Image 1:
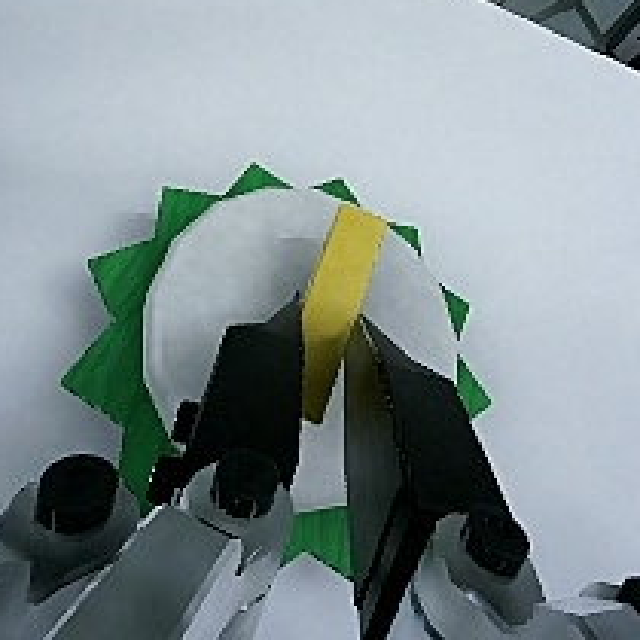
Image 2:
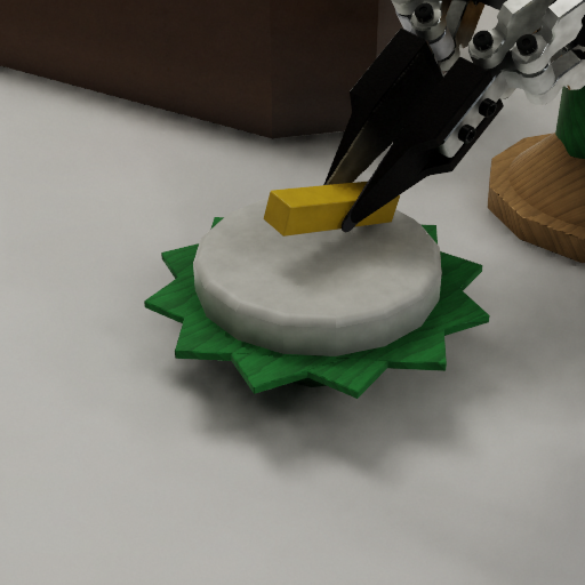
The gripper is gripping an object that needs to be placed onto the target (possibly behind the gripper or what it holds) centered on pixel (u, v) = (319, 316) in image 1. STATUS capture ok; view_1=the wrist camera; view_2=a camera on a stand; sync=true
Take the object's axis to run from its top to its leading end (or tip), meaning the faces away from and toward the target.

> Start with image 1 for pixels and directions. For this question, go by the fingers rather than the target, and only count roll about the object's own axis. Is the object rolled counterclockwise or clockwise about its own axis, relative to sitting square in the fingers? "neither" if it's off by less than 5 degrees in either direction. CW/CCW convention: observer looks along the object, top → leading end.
Clockwise

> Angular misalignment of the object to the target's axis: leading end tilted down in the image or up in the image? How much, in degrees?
Up, 11 degrees

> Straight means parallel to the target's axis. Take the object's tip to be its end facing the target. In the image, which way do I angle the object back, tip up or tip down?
Tip down

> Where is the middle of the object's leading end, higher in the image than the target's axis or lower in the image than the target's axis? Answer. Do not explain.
Lower

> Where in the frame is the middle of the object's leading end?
(323, 314)

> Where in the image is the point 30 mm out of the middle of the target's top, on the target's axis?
(372, 256)

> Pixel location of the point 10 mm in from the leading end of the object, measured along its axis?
(332, 303)

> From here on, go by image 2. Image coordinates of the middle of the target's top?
(317, 247)

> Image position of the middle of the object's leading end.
(329, 221)

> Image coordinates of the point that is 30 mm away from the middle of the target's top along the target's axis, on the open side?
(318, 159)

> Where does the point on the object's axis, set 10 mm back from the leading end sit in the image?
(337, 192)

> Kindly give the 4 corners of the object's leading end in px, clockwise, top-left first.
(261, 219), (370, 206), (392, 223), (283, 237)

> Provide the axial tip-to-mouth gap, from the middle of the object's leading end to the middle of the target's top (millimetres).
8.4 mm

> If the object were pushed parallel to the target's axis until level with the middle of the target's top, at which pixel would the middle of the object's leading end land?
(328, 244)

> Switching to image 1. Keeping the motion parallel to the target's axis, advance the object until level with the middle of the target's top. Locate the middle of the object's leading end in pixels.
(311, 328)

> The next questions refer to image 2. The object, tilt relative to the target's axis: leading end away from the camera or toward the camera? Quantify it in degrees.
Toward, 4 degrees

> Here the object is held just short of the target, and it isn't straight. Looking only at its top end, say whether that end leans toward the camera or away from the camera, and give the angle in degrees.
Away from the camera, 4°
